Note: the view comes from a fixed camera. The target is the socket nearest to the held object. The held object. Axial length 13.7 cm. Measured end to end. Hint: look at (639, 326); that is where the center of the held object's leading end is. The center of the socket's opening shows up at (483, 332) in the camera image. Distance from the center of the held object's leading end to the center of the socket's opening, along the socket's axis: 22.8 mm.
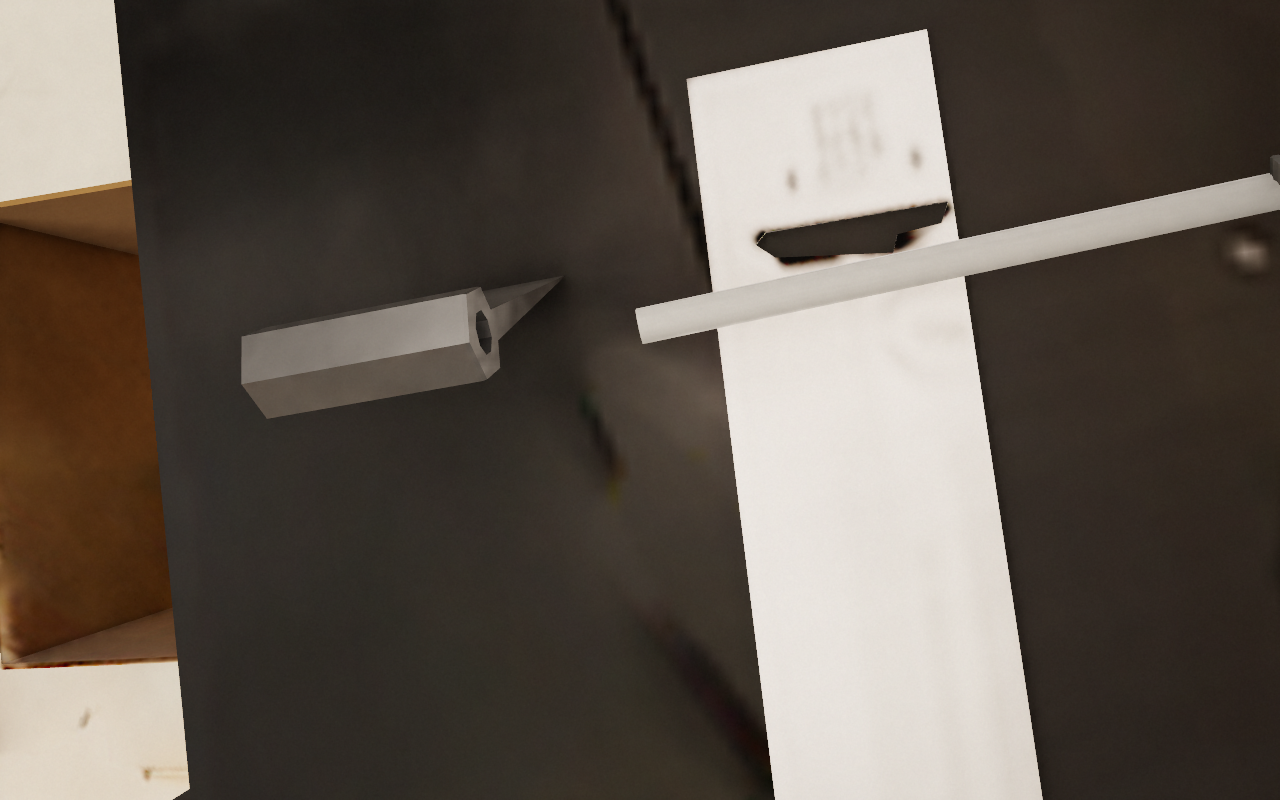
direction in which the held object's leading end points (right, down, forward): [-0.98, 0.20, 0.07]
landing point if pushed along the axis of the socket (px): (466, 357)
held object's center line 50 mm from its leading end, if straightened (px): (1059, 250)
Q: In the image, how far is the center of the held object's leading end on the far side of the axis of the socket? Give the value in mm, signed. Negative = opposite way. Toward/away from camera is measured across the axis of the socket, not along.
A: -9.2
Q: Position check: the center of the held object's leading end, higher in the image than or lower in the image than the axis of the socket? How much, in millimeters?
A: lower, 2.9 mm
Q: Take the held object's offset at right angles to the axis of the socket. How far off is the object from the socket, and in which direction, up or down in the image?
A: 2.9 mm down
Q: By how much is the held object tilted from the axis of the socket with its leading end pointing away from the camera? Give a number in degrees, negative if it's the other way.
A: -5.4
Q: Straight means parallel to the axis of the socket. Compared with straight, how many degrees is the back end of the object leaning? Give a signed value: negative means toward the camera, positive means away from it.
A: +5.4°
